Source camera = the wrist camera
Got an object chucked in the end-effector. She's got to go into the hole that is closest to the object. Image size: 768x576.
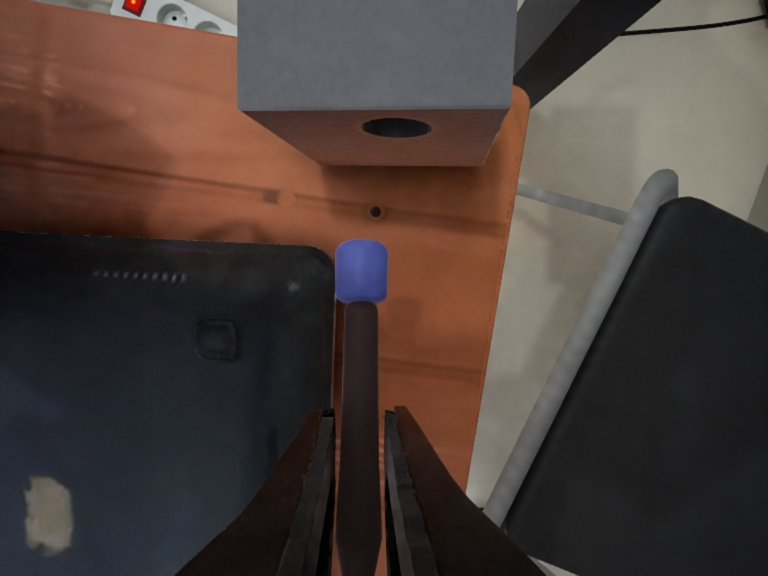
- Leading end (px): [362, 243]
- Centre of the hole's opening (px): [396, 128]
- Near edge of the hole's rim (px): [398, 117]
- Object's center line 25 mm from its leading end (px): [360, 346]
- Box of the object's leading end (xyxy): [336, 236, 387, 250]
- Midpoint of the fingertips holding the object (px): [359, 429]
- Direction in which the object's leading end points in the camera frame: [0.00, -0.98, 0.18]
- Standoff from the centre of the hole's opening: 29 mm
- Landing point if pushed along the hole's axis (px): [365, 122]
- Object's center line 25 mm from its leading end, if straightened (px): [359, 343]
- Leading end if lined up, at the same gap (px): [392, 244]
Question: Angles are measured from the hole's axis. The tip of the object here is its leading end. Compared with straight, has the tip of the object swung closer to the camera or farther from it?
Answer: farther
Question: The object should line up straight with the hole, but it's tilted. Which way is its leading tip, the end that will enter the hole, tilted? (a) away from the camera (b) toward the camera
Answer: a
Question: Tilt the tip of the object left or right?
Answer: Right
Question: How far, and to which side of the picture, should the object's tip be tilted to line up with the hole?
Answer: 2° to the right
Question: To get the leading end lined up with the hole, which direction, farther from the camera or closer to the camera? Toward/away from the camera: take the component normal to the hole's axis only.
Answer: Farther
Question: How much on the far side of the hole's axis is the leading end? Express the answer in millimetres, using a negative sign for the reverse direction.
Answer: -5
